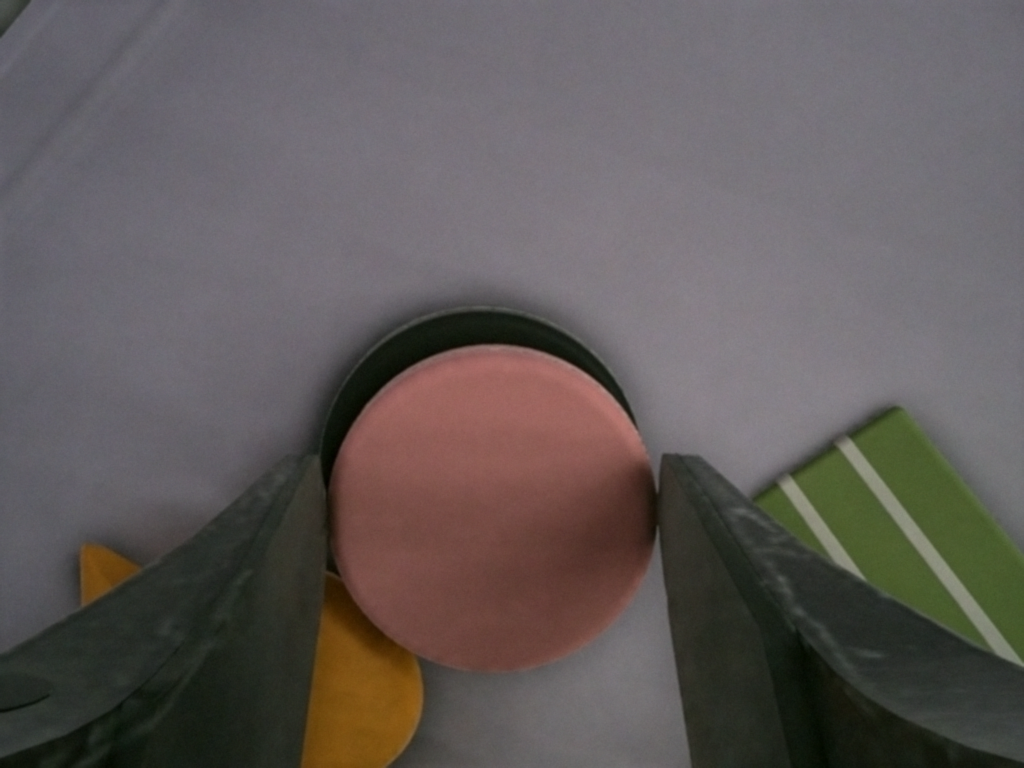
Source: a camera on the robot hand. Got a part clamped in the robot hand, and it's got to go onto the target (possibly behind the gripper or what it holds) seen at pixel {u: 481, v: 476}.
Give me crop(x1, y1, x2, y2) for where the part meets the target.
crop(80, 148, 700, 768)
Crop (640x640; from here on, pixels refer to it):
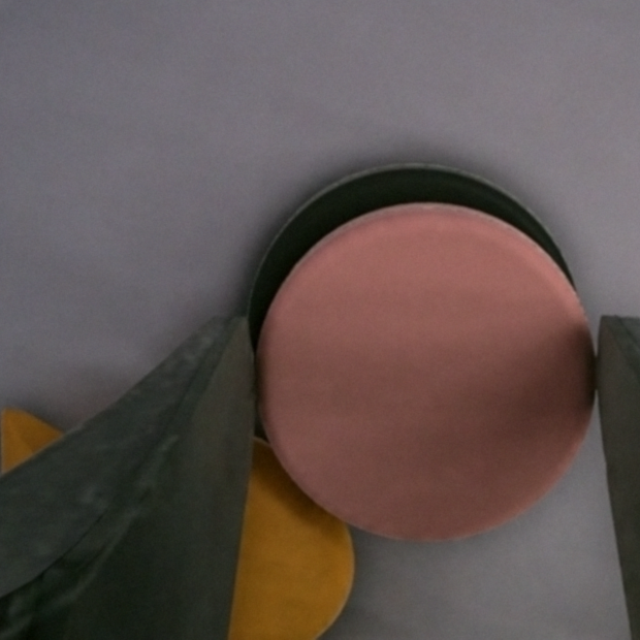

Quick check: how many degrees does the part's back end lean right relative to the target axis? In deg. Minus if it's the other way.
-1

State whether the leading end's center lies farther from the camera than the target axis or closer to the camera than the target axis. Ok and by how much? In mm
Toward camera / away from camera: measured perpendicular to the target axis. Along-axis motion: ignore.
farther, 3 mm

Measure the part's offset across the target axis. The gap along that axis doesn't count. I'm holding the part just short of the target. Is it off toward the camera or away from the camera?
It's off away from the camera.
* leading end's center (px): (427, 360)
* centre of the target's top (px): (414, 338)
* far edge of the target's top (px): (413, 498)
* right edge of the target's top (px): (582, 339)
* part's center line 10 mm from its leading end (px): (425, 382)
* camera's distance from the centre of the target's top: 16.5 cm
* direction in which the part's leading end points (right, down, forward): [0.00, -0.19, 0.98]

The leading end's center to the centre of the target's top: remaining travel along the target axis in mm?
Can't tell exactly from nearly end-on: about 0 to 5 mm. A look from the side would settle it.
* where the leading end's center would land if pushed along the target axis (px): (427, 356)
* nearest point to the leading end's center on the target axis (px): (414, 342)
